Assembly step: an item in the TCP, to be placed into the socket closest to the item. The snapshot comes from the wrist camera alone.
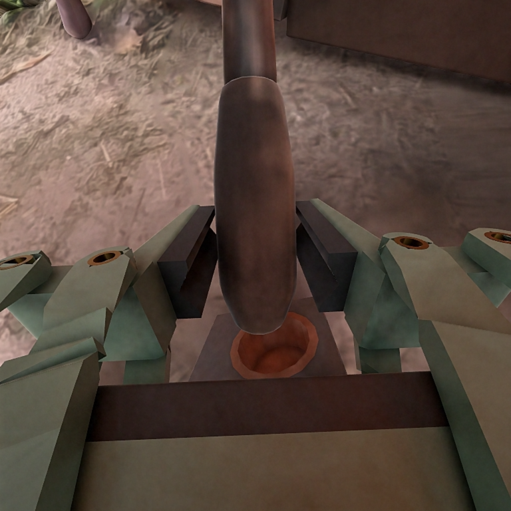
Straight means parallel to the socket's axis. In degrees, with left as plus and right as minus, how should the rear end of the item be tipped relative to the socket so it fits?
+13.8°
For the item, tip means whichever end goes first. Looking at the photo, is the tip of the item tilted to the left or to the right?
To the left.
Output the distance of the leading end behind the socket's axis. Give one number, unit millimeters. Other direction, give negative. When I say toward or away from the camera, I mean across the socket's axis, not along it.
+1
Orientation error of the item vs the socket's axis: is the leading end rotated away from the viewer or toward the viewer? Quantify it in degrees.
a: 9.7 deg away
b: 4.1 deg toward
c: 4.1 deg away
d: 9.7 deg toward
c
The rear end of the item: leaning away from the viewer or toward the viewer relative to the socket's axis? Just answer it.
Toward
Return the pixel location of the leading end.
(259, 318)
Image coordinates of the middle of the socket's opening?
(272, 340)
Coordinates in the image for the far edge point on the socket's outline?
(264, 318)
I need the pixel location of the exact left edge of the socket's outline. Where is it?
(237, 353)
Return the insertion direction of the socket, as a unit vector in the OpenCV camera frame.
[0.28, 0.90, 0.32]
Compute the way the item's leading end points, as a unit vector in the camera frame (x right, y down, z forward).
[0.04, 0.93, 0.36]
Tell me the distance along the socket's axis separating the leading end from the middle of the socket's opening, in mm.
16 mm
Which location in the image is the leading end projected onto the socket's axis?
(264, 317)
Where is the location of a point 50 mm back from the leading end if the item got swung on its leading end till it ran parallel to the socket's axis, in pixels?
(230, 233)
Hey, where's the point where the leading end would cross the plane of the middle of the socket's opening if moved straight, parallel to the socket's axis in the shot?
(267, 340)
